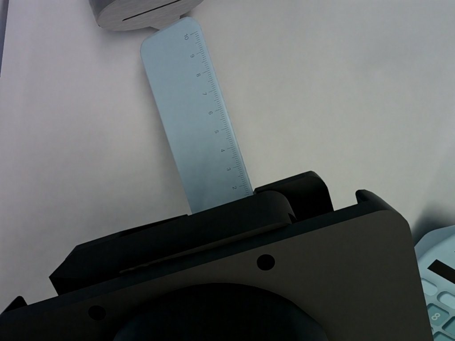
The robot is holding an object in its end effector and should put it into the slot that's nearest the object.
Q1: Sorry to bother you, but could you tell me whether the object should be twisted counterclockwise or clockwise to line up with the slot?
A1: Clockwise
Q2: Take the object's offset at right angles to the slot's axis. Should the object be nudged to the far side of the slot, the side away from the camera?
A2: Yes
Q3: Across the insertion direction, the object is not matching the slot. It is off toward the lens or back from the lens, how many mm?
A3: Toward the lens, 11 mm.
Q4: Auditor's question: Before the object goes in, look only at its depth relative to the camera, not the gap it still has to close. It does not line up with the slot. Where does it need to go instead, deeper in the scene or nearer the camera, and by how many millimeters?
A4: Deeper in the scene, 11 mm
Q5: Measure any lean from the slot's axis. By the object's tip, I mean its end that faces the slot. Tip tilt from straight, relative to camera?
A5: 9° away from the camera.
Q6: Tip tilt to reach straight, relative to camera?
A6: 9° toward the camera.
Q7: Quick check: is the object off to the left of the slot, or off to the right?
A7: It's off to the right.
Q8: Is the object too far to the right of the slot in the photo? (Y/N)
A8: Y
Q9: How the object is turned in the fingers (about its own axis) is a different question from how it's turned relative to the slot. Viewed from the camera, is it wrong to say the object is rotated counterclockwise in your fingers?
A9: No
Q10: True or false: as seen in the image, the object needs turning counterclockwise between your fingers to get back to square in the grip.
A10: False
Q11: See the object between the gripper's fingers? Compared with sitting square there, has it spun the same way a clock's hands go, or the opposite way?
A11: It has spun the opposite way to a clock's hands, by 18°.
